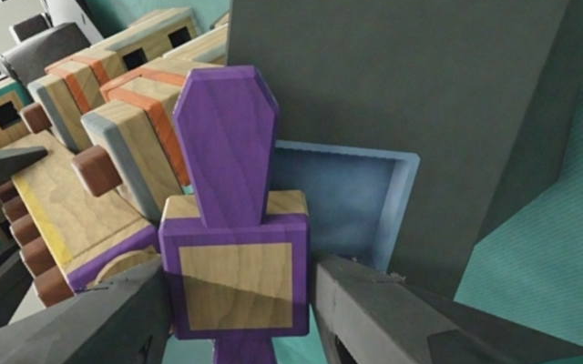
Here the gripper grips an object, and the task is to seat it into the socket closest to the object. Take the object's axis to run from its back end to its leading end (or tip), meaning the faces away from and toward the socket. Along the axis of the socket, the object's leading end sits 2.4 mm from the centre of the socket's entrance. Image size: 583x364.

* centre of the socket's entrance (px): (323, 216)
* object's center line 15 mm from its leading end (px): (238, 286)

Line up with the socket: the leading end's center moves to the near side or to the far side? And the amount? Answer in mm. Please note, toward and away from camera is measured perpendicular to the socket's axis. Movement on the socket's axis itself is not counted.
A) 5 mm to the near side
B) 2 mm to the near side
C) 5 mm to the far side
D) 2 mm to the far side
A

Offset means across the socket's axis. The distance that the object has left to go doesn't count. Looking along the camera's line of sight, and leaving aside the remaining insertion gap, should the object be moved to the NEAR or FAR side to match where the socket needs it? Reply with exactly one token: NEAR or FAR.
NEAR
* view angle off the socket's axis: 33 degrees
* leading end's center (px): (238, 246)
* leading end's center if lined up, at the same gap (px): (324, 222)

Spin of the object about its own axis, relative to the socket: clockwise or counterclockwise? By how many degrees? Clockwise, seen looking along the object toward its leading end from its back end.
counterclockwise, 9 degrees
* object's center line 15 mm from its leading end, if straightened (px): (238, 286)
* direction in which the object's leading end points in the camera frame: [0.02, -0.50, 0.87]
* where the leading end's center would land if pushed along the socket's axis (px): (239, 241)
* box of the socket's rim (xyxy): [244, 145, 411, 278]
